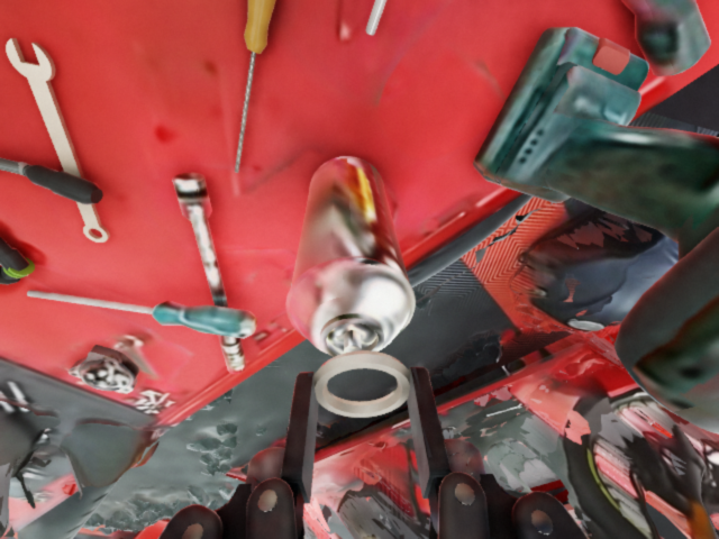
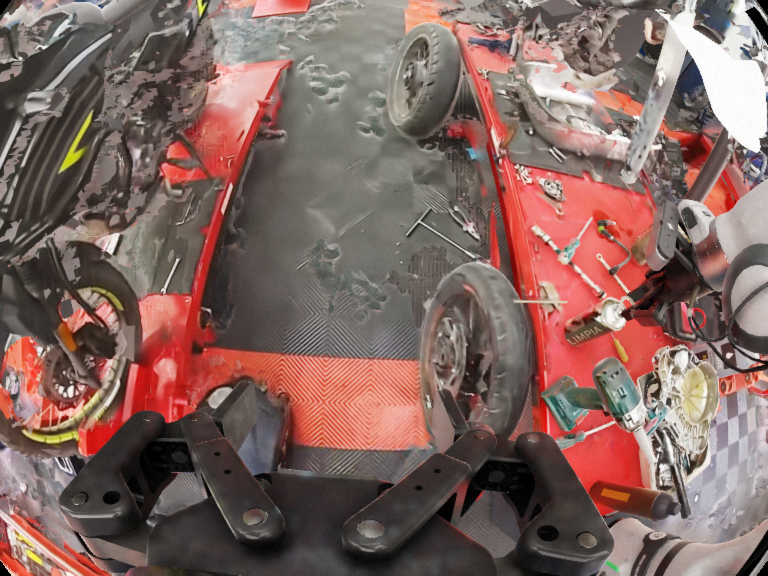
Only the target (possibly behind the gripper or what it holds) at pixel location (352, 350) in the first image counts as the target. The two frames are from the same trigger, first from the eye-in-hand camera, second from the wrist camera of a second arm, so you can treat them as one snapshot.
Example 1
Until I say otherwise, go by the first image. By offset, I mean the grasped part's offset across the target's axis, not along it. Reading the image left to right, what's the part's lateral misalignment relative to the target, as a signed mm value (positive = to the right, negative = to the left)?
+3.4 mm

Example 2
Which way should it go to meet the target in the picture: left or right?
Left

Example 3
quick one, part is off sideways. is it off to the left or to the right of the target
to the right
